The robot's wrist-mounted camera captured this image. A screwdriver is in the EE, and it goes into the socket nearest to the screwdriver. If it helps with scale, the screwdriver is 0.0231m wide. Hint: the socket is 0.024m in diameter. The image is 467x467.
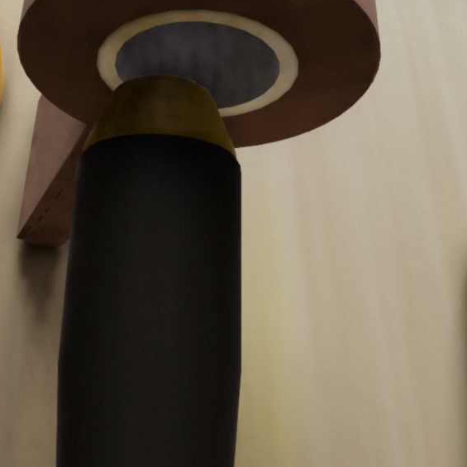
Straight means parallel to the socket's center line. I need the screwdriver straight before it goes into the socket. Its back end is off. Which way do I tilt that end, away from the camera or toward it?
Toward the camera.

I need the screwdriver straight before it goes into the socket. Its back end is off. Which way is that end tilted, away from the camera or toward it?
Away from the camera.

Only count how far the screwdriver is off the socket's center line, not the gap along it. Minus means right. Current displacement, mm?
4.9 mm

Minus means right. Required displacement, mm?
-4.9 mm

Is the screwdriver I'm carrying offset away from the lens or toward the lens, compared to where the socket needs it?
It's offset away from the lens.

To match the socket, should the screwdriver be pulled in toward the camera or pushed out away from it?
Pulled in
